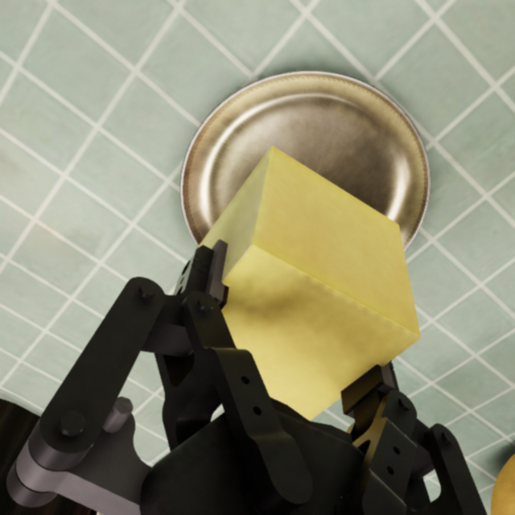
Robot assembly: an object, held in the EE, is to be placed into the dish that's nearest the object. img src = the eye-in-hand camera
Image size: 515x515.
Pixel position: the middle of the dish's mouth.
(302, 200)
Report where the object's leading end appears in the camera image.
(293, 236)
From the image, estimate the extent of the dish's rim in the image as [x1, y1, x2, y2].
[184, 75, 425, 295]
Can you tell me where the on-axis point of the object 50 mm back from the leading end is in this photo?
(286, 310)
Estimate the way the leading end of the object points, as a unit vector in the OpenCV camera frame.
[0.11, -0.64, 0.76]
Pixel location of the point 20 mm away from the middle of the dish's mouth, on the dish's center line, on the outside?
(304, 216)
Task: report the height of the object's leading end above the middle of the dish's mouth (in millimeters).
40.2 mm
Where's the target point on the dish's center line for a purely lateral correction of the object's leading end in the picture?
(306, 236)
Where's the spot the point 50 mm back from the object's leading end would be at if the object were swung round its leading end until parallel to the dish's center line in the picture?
(296, 299)
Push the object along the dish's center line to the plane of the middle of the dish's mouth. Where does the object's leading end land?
(291, 200)
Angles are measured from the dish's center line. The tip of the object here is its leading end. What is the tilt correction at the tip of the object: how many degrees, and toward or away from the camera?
7° away from the camera
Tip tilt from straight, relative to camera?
7° toward the camera.
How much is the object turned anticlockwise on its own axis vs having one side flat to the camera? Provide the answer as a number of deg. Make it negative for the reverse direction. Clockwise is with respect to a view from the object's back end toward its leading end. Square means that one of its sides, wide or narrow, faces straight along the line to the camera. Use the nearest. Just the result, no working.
-31
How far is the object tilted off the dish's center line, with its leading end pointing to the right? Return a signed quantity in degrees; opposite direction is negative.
5
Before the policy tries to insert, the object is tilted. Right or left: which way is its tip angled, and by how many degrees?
Right, 5 degrees
